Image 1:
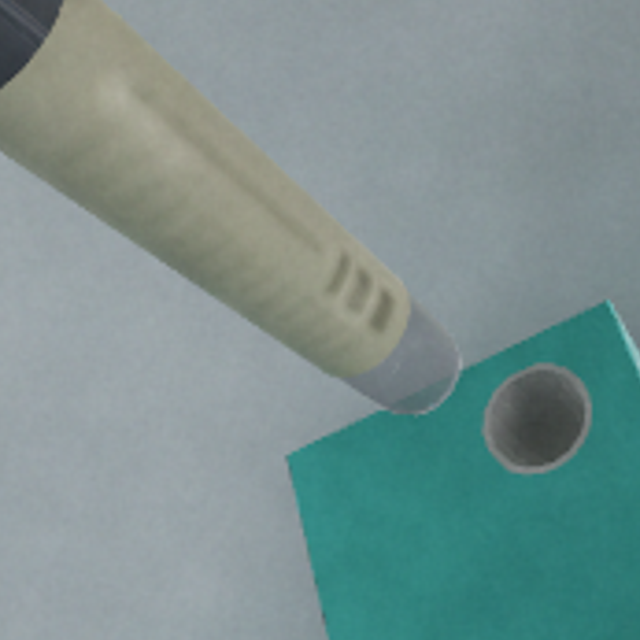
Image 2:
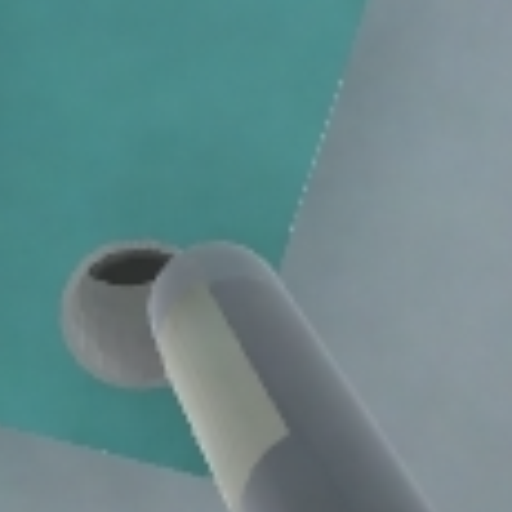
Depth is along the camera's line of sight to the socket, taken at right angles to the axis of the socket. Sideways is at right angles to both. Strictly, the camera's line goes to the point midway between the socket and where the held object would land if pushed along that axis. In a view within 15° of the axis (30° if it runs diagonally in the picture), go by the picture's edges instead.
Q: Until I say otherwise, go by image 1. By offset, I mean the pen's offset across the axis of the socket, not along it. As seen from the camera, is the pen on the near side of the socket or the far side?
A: far

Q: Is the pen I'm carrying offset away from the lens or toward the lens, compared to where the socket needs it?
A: It's offset away from the lens.

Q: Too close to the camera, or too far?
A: Too far.

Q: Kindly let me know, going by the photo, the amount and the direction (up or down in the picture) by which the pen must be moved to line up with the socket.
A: Up, 4.5 mm

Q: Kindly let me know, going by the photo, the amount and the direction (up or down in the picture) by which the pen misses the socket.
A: Down, 4.5 mm

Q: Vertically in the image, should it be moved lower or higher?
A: Higher

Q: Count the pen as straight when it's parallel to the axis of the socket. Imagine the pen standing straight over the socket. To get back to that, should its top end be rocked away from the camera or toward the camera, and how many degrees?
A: Toward the camera, 5 degrees.

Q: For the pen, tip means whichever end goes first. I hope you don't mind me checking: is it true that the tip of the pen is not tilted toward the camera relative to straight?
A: No
